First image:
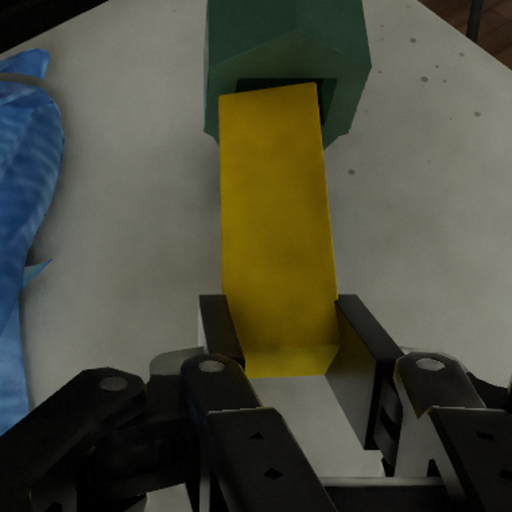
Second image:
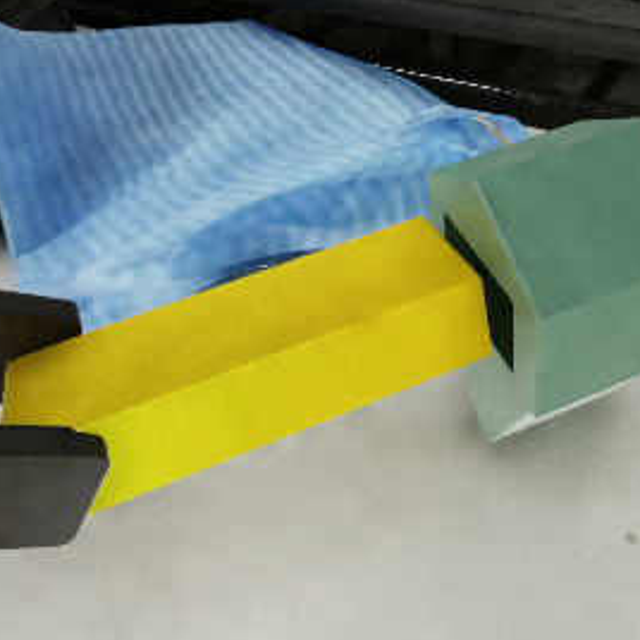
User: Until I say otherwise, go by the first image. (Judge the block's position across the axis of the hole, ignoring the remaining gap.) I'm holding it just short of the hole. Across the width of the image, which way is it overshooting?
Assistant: To the left.
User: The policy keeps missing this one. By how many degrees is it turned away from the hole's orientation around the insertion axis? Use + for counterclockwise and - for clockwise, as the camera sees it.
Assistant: 11°
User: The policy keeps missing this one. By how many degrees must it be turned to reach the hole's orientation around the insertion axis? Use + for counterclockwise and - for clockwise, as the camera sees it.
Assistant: -11°
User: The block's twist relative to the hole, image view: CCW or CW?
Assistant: CCW
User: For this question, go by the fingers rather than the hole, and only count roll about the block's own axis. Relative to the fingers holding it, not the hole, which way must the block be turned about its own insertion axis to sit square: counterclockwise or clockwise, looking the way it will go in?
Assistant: Clockwise
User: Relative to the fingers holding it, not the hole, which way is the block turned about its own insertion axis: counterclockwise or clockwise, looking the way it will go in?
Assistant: Counterclockwise
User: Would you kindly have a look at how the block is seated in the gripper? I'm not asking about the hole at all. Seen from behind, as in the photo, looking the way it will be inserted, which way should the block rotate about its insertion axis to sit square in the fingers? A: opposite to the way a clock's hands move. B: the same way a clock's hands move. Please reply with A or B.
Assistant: B
